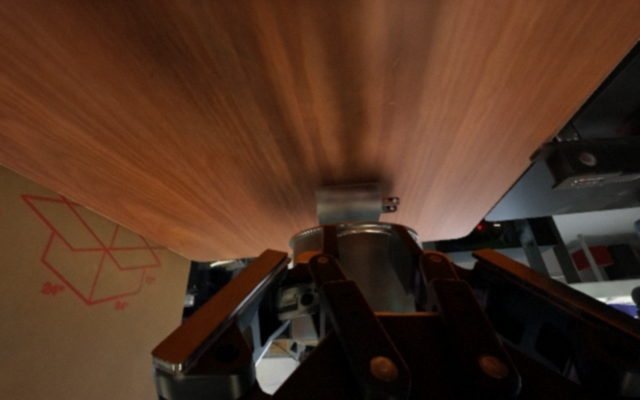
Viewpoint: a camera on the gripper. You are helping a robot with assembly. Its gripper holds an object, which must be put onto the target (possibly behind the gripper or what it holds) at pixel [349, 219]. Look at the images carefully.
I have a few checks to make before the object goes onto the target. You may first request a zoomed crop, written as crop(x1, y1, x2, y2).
crop(240, 150, 430, 340)
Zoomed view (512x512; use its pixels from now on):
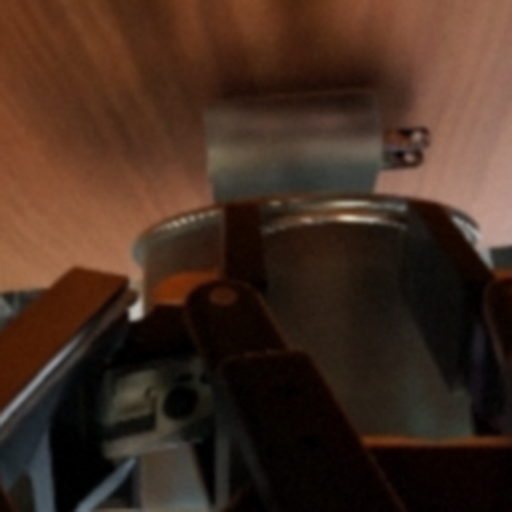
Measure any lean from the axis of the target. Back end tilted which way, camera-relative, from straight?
Away from the camera.
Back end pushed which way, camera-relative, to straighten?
Toward the camera.
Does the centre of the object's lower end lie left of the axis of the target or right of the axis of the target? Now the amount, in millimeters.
0 mm
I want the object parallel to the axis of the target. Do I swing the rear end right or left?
right
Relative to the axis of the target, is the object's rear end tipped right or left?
left
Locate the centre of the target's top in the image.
(294, 188)
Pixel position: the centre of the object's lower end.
(301, 245)
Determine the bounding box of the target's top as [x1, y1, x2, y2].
[206, 159, 385, 213]
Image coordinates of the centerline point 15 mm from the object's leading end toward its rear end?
(305, 299)
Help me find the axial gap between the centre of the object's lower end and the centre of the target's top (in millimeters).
15
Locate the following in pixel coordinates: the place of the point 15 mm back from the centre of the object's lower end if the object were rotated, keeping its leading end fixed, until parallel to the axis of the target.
(307, 298)
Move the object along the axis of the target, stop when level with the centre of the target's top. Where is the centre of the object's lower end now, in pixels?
(296, 196)
